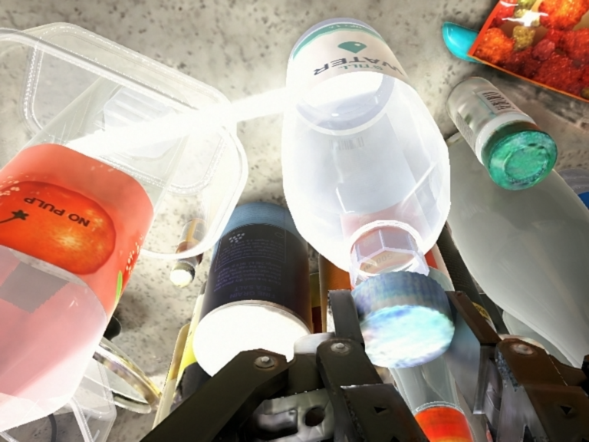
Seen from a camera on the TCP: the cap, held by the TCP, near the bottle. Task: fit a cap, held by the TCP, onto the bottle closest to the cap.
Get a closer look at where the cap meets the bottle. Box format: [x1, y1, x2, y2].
[320, 200, 480, 360]
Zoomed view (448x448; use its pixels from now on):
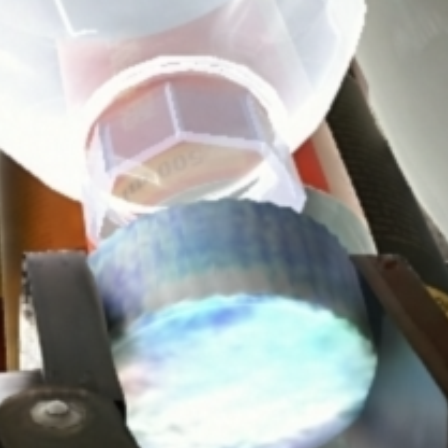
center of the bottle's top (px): (195, 217)
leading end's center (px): (211, 292)
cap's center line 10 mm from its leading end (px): (224, 361)
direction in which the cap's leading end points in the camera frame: [0.01, -0.65, 0.76]
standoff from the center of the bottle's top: 13.8 mm
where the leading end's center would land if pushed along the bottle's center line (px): (193, 217)

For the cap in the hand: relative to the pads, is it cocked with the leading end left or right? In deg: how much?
0.5° right

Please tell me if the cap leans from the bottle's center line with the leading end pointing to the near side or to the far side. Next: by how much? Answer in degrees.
7.0° to the near side
